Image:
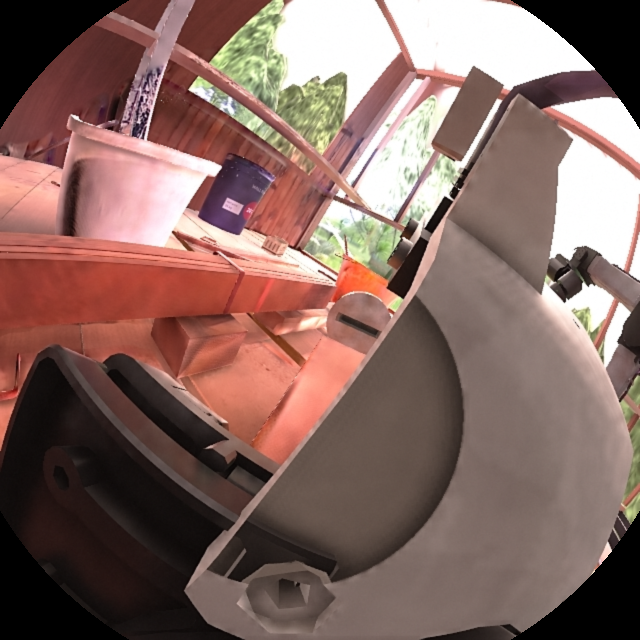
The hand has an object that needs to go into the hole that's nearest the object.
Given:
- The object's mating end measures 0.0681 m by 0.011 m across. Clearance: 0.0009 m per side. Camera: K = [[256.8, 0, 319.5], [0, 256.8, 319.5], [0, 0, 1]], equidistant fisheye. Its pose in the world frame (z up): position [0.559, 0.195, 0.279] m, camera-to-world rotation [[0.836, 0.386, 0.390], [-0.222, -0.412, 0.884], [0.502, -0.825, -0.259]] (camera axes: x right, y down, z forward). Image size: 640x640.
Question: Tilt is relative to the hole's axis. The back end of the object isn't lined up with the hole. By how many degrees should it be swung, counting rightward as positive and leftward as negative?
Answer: +3°
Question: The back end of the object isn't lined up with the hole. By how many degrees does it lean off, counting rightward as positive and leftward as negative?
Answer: -3°
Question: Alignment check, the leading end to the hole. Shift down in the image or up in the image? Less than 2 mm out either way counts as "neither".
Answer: down
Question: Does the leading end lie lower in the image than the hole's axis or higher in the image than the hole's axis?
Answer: higher
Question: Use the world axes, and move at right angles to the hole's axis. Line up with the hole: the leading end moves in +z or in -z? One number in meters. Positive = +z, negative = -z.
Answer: -0.007
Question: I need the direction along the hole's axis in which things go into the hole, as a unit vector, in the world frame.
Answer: [0.44, 0.90, 0.00]
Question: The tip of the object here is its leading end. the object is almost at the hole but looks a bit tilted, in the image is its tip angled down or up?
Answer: its tip is angled up.
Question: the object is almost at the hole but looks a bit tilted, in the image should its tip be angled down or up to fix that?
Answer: its tip should be angled down.
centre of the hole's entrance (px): (359, 326)
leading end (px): (351, 353)
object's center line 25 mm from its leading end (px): (349, 364)
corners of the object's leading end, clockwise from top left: (323, 334), (384, 363), (379, 372), (319, 343)
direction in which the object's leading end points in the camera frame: [0.21, -0.26, 0.94]
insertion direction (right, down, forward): [0.17, -0.20, 0.97]
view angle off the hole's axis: 13°
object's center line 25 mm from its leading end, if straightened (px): (350, 362)
